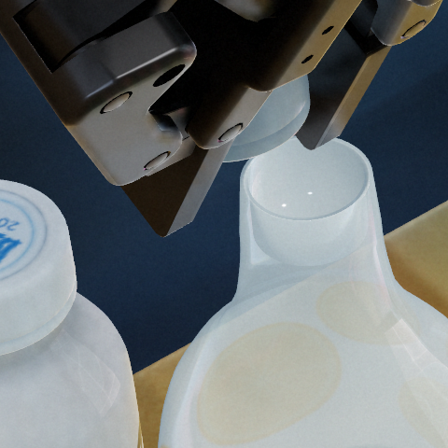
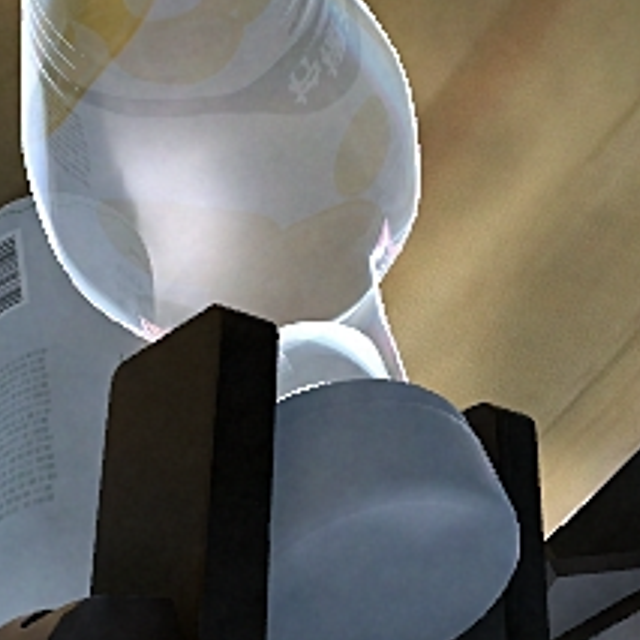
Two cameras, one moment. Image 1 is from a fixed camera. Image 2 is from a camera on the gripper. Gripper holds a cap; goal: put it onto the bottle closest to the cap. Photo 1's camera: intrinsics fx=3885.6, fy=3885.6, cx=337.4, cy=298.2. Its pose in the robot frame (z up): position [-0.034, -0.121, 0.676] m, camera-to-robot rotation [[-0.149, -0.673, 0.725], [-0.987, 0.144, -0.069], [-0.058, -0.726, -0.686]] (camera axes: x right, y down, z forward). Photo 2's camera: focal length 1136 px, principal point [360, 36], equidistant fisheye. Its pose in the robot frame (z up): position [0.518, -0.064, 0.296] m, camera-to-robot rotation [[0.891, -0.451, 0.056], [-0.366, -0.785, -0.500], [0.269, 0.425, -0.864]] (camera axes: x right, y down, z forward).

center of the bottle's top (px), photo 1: [306, 178]
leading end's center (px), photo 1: [227, 110]
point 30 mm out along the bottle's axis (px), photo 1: [295, 52]
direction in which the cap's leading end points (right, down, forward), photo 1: [0.09, 0.75, 0.66]
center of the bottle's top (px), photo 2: [325, 450]
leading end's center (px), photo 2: [336, 486]
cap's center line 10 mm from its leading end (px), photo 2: [364, 556]
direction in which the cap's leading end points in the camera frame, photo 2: [-0.29, -0.39, 0.87]
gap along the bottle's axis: 17 mm
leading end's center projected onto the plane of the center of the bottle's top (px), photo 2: [298, 379]
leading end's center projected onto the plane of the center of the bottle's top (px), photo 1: [234, 180]
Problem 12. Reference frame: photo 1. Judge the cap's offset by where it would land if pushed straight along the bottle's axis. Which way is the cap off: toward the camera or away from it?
Away from the camera, 1 mm.
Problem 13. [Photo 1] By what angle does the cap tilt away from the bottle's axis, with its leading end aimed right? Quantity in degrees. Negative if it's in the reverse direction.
1
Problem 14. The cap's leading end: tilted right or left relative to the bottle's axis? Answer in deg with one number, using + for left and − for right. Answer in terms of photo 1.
-1
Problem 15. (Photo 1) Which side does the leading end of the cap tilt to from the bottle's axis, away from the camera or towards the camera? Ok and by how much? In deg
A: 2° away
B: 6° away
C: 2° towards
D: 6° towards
C
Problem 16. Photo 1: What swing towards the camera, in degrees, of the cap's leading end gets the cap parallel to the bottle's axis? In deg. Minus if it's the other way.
-2
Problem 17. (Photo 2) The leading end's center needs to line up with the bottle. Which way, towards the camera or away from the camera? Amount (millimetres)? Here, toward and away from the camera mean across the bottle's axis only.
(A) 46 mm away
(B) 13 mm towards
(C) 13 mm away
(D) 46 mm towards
C
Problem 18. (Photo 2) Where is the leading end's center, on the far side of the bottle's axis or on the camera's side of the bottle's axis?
camera's side
